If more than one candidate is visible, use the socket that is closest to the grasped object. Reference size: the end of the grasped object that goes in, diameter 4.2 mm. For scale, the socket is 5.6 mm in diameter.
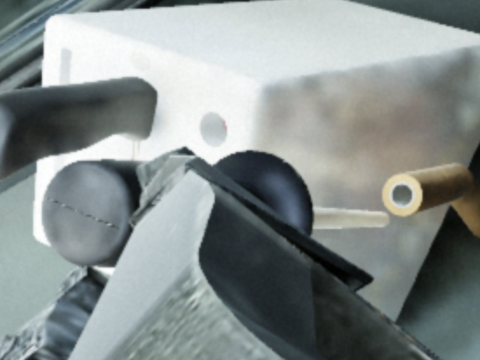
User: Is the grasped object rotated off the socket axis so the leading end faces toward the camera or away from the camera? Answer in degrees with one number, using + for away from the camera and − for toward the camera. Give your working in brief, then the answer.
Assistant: Leading end at (383, 219)
50 mm back along its center line: (311, 217)
If it were straight, that would be at (307, 243)
The difference has a component of 9.6 px toward the camera
At about 4.4 px/mm, that's 9.6 / 4.4 = 2.2 mm
Its rear end leans asin(2.2 / 50) = 3° that way, so its leading end points away from the camera
Answer: 3
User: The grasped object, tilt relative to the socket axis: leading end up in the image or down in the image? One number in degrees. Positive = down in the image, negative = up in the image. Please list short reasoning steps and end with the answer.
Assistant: Leading end at (383, 219)
50 mm back along its center line: (311, 217)
If it were straight, that would be at (307, 243)
The difference has a component of 23.7 px up in the image
At about 4.81 px/mm, that's 23.7 / 4.81 = 4.9 mm
Its rear end leans asin(4.9 / 50) = 6° that way, so its leading end points down in the image
Answer: 6
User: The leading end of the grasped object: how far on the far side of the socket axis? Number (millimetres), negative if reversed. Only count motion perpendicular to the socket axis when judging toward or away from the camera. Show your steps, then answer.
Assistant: Leading end at (383, 219), socket at (402, 195)
Gap along the axis ≈ 2.6 mm
Pushed straight in, it lands at (387, 218)
Its miss has a component of 20.9 px away from the camera
Scale that way ≈ 3.72 px/mm
Offset = 20.9 / 3.72 = 5.6 mm
Answer: 5.6
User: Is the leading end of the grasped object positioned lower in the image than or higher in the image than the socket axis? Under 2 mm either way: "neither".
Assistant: Lower
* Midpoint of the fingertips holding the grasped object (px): (142, 222)
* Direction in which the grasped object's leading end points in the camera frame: [0.38, -0.01, 0.93]
